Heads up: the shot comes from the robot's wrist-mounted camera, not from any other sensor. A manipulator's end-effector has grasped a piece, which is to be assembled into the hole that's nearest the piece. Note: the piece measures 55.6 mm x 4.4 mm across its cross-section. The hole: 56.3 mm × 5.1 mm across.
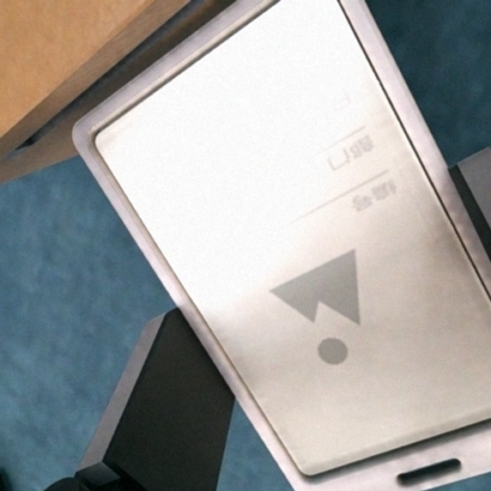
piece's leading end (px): (185, 42)
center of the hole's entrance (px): (118, 67)
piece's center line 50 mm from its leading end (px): (330, 295)
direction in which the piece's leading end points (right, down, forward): [-0.50, -0.85, -0.18]
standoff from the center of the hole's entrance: 2.3 mm
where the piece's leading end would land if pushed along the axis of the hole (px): (177, 30)
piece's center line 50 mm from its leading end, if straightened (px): (331, 289)
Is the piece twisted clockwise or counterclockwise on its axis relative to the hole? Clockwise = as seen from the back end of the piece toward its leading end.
clockwise
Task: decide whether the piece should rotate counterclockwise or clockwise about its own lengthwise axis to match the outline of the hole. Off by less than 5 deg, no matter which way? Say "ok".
counterclockwise
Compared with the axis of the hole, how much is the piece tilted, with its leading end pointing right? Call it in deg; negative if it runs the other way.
1
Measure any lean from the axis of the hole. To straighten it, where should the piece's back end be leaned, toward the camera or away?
It should be leaned away from the camera.
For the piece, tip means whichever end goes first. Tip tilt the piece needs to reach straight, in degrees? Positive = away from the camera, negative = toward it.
-3°
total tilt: 4 deg
